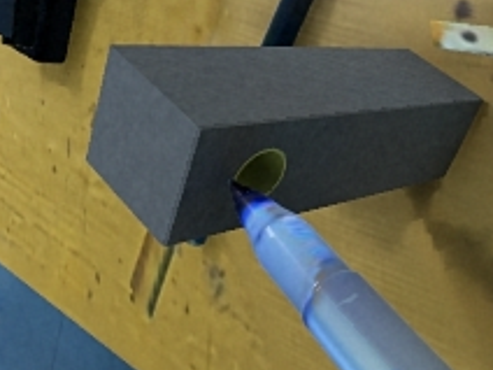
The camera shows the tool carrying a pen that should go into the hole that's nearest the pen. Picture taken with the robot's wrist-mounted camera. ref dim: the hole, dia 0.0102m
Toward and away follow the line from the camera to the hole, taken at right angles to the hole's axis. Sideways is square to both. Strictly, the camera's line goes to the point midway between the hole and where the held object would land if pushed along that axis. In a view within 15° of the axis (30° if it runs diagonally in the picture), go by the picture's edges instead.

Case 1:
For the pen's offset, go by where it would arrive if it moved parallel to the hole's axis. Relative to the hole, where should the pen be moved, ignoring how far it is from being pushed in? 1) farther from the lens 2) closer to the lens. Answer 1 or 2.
1
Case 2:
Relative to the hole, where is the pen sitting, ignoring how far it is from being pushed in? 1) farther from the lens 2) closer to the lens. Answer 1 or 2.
2
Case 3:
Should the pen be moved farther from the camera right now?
Yes
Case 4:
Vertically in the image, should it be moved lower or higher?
Higher
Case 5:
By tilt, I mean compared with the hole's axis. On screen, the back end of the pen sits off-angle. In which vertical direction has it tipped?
Down
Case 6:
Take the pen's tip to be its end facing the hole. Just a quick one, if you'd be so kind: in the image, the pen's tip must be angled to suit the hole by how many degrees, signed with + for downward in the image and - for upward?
+4°
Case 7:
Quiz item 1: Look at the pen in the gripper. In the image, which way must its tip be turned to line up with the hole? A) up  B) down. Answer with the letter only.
B
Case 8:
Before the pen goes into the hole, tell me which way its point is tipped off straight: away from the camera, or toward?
Away
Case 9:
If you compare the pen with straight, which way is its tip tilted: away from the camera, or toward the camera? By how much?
Away from the camera, 6 degrees
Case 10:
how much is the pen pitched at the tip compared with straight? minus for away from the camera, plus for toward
-6°
